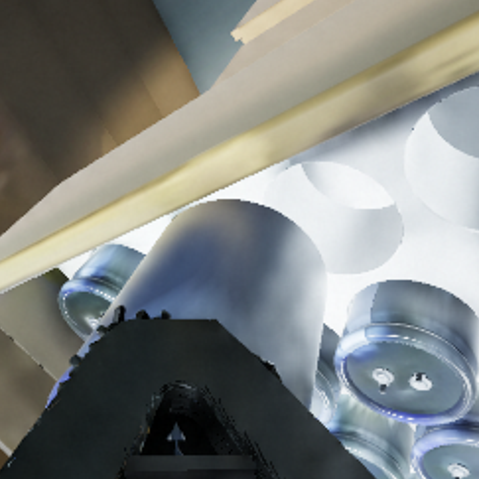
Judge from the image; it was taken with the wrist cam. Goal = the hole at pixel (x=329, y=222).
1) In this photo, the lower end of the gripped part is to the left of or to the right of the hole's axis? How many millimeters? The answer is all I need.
Left, 13.7 mm
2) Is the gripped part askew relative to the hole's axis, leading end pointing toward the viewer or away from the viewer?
Away
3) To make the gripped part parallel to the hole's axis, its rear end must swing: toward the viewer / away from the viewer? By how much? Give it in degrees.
Away, 14.2 degrees
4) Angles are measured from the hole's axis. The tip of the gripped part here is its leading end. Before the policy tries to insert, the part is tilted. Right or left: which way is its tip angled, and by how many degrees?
Left, 5.5 degrees
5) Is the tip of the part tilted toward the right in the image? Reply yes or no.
no
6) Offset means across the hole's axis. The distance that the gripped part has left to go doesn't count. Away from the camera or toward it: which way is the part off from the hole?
toward
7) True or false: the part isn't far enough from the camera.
True
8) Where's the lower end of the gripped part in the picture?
(239, 276)
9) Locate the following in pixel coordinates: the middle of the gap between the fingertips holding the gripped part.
(149, 420)
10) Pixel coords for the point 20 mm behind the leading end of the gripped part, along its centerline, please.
(216, 334)
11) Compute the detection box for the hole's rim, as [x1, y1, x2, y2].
[263, 162, 402, 276]
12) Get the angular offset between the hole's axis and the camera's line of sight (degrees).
40.9 degrees
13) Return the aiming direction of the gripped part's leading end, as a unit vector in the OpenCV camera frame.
[0.24, -0.44, 0.86]
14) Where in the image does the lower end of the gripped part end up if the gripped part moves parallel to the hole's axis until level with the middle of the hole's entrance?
(298, 171)
